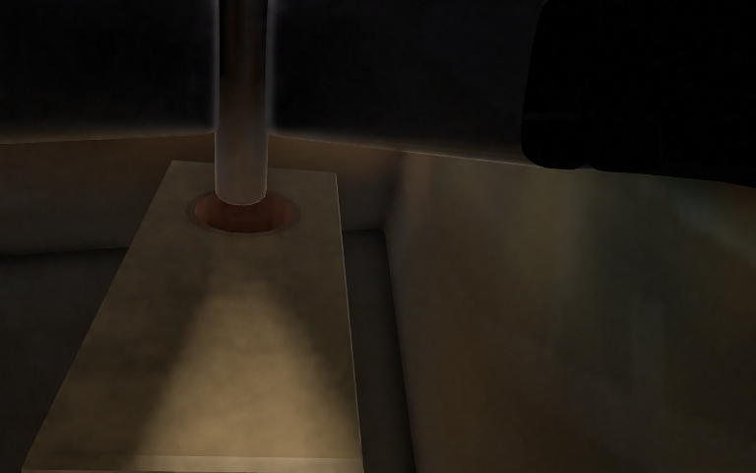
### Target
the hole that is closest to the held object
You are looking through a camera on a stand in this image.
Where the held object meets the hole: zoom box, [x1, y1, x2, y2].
[20, 0, 410, 390]
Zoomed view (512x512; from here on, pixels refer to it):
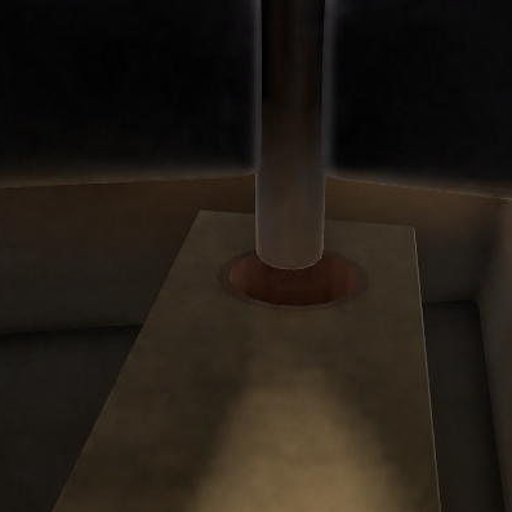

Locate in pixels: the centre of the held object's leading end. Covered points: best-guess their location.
(290, 256)

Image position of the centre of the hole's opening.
(294, 276)

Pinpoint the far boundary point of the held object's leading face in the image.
(290, 242)

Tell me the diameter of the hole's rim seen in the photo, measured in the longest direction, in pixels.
128

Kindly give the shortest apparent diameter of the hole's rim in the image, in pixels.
56

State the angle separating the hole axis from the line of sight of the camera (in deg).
64

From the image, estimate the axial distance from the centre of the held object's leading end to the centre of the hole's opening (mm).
2.1

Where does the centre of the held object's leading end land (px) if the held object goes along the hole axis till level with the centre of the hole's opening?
(289, 279)

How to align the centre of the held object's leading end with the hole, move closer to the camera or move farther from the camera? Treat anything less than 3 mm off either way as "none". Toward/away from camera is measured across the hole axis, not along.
none

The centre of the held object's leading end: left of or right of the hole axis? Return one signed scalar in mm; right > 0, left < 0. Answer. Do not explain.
-0.4

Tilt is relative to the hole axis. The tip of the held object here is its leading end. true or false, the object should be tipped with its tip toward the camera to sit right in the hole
true
